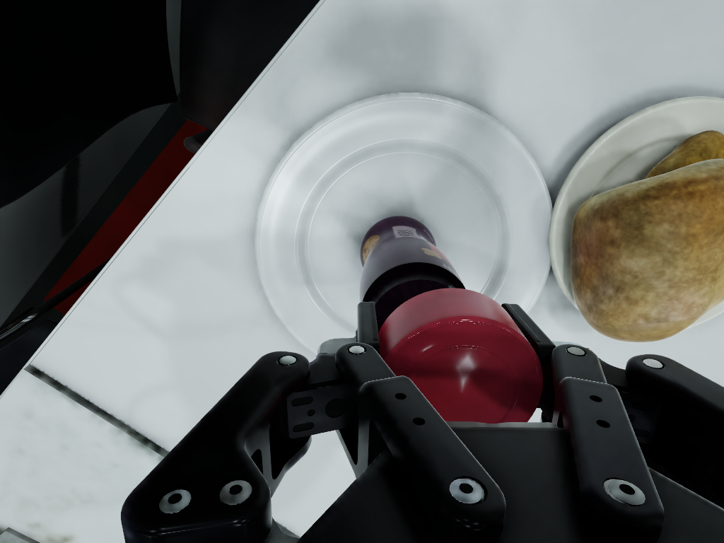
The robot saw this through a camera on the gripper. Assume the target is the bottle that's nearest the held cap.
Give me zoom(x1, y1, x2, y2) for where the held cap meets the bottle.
zoom(340, 180, 640, 480)
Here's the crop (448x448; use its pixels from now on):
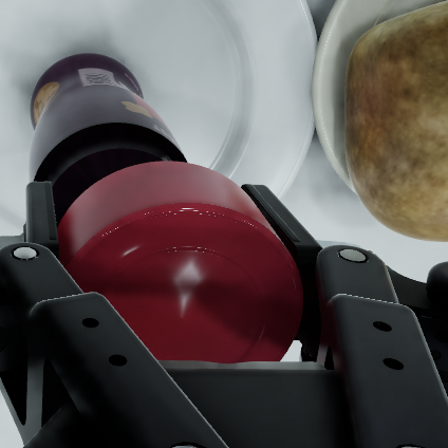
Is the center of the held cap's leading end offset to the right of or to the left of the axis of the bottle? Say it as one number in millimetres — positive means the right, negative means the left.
6.4
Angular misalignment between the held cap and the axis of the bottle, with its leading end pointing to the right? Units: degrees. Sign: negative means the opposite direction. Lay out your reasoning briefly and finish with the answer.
Leading end at (158,260)
20 mm back along its center line: (176,313)
If it were straight, that would be at (177,311)
The difference has a component of 1.1 px to the left
At about 5.04 px/mm, that's 1.1 / 5.04 = 0.2 mm
Its rear end leans asin(0.2 / 20) = 1° that way, so its leading end points to the right
Final answer: 1
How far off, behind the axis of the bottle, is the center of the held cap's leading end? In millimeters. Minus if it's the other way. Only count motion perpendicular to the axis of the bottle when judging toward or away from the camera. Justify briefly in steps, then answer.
Leading end at (158,260), bottle at (118,218)
Gap along the axis ≈ 33.9 mm
Pushed straight on, it lands at (135,197)
Its miss has a component of 15.0 px toward the viewer
Scale that way ≈ 3.23 px/mm
Offset = 15.0 / 3.23 = 4.6 mm
Final answer: -4.6
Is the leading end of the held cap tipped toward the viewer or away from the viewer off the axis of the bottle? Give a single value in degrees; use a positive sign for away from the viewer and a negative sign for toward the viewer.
-1
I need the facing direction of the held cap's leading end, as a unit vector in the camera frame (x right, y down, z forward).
[0.00, -0.36, 0.93]
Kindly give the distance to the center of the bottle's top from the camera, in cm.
18.7 cm
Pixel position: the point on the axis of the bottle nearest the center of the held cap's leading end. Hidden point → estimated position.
(137,284)
